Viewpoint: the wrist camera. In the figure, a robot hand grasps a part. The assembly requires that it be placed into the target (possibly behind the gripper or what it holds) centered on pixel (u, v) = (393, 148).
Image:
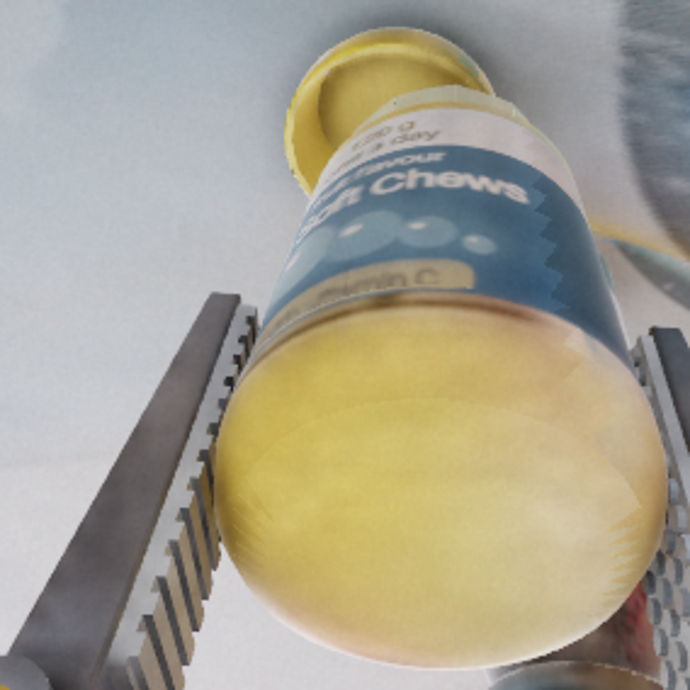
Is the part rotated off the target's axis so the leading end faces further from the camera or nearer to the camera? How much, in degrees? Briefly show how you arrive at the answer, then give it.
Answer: If it were straight, the part would be seen about 33° from end-on
It's seen about 27° from end-on
Its tail end leans 33 - 27 = 6° nearer to the camera, so its leading end points further from the camera
Final answer: further, 6°
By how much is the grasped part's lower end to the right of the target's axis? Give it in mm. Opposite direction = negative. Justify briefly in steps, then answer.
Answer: Leading end at (446, 185), target at (393, 148)
Gap along the axis ≈ 19.0 mm
Pushed straight in, it lands at (447, 147)
Its miss has a component of 54.4 px to the right
Scale that way ≈ 3.6 px/mm
Offset = 54.4 / 3.6 = 15.1 mm
Final answer: 15.1
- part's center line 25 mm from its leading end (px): (445, 235)
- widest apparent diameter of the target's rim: 202 px
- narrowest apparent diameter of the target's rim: 174 px
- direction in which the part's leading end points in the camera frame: [0.03, -0.50, 0.86]
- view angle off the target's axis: 30°
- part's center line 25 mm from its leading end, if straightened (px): (444, 244)
